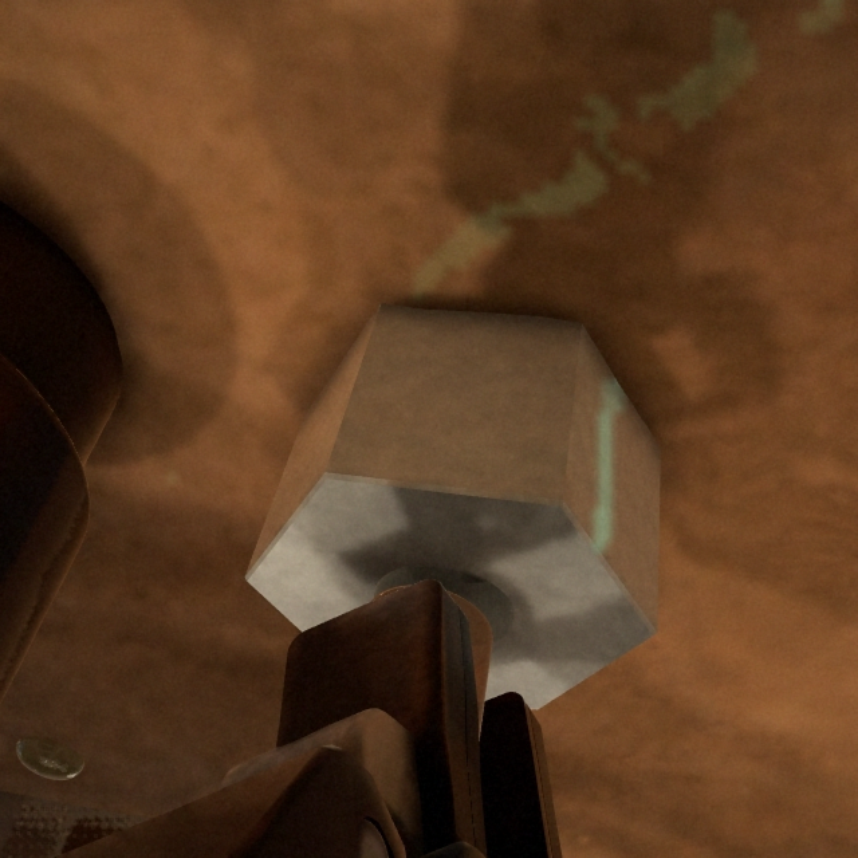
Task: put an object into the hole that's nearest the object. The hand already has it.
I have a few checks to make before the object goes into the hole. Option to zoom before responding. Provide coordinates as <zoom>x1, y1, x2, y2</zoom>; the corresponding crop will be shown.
<zoom>310, 460, 590, 740</zoom>
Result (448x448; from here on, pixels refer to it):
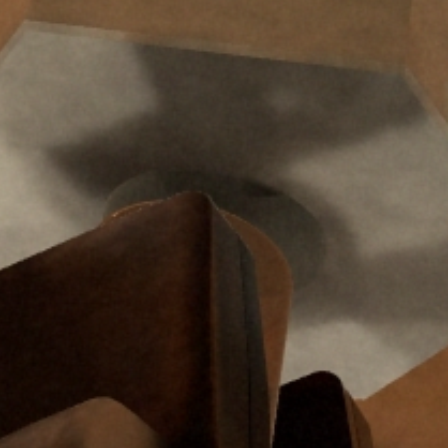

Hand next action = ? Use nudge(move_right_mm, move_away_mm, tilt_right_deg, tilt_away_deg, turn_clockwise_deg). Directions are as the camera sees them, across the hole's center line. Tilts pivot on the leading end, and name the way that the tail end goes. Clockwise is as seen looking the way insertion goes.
nudge(1.6, -1.6, 1, 6, 0)

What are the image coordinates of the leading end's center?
(190, 264)

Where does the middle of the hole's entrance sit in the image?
(215, 236)

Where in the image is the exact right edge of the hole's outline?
(328, 260)

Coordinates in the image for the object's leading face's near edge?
(204, 197)

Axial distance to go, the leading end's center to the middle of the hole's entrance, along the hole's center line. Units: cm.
0.2 cm

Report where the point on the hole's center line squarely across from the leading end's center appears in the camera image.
(210, 258)

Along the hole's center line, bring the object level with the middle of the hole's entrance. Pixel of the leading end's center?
(195, 242)
